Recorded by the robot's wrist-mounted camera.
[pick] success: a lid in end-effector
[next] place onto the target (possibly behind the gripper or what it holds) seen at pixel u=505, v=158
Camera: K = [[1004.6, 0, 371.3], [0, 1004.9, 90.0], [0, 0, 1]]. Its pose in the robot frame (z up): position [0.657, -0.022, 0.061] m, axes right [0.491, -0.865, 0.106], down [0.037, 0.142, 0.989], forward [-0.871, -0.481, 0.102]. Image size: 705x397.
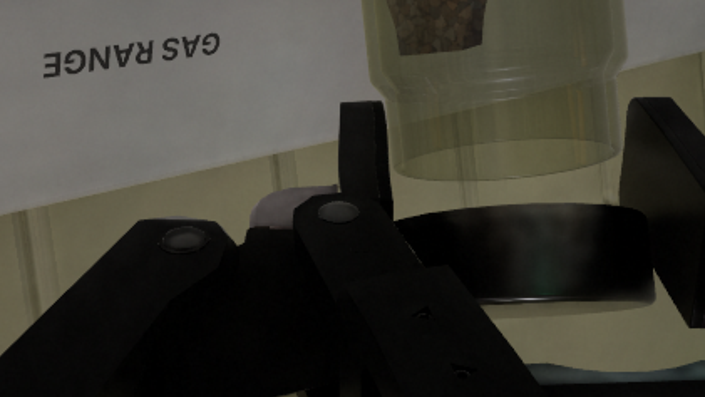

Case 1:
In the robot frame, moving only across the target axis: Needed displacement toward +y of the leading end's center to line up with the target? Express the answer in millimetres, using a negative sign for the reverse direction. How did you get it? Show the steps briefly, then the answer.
Move to the right ≈ 0.4 mm, along [0.59, -0.81, 0.00]
Move further from the camera ≈ 4.4 mm, along [-0.81, -0.59, 0.00]
y: 0.4 × -0.81 + 4.4 × -0.59 = -2.9 mm
Answer: -2.9

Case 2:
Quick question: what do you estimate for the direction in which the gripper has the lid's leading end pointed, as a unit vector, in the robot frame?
[-0.29, -0.23, -0.93]

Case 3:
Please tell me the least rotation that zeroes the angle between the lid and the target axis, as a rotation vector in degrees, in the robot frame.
[14, -17, 0]

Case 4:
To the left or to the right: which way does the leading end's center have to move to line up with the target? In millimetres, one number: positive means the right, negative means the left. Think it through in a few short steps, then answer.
Leading end at [509, 224], target at [505, 158]
Gap along the axis ≈ 10.1 mm
Pushed straight on, it lands at [503, 163]
Its miss has a component of 2.7 px to the left
Scale that way ≈ 6.12 px/mm
Offset = 2.7 / 6.12 = 0.4 mm
Answer: 0.4

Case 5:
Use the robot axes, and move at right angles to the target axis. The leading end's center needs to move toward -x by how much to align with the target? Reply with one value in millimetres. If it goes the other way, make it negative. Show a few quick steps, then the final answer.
Move to the right ≈ 0.4 mm, along [0.59, -0.81, 0.00]
Move further from the camera ≈ 4.4 mm, along [-0.81, -0.59, 0.00]
x: 0.4 × 0.59 + 4.4 × -0.81 = -3.3 mm
Answer: 3.3

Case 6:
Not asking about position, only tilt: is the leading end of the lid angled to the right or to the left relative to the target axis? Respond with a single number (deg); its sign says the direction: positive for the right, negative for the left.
1

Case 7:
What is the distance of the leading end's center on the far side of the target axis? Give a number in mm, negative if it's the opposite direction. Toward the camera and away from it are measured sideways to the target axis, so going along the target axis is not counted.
-4.4

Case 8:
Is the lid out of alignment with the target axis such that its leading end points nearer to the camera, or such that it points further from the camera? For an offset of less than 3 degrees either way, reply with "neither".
further

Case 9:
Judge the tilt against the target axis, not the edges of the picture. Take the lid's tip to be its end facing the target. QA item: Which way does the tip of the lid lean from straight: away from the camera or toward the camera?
The tip leans 22° away from the camera.

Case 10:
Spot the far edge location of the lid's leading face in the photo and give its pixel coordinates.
[510, 240]

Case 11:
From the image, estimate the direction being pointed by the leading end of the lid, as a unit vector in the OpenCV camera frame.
[-0.04, -0.96, 0.27]

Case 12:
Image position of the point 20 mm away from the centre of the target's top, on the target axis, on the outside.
[516, 275]

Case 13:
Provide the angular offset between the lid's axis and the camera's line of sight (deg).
82 degrees

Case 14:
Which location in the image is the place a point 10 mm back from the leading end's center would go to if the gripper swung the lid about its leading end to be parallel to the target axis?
[515, 283]
